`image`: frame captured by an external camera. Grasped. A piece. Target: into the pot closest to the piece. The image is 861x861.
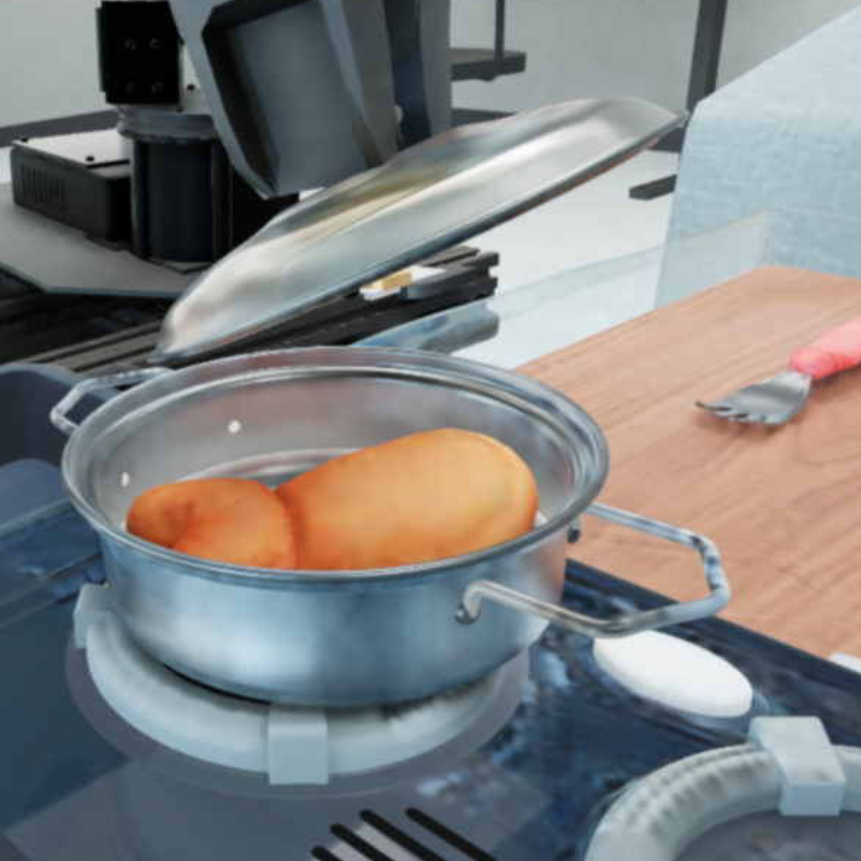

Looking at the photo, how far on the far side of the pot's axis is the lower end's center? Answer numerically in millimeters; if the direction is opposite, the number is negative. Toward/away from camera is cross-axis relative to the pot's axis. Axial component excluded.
-3.3

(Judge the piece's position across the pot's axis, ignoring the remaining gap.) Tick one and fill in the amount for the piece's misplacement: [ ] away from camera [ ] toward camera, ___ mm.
Toward camera, 3.3 mm

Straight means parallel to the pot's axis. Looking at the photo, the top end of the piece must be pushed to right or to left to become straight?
right

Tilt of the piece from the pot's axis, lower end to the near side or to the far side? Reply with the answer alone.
near side

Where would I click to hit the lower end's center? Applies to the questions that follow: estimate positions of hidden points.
(403, 252)

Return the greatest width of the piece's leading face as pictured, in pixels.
590 px

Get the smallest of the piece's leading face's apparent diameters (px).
34 px

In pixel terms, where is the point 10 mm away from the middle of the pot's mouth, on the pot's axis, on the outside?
(325, 389)

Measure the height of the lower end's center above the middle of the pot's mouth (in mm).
36.6 mm

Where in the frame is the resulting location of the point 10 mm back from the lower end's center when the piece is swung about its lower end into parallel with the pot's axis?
(404, 193)

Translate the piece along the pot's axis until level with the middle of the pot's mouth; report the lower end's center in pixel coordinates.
(398, 446)
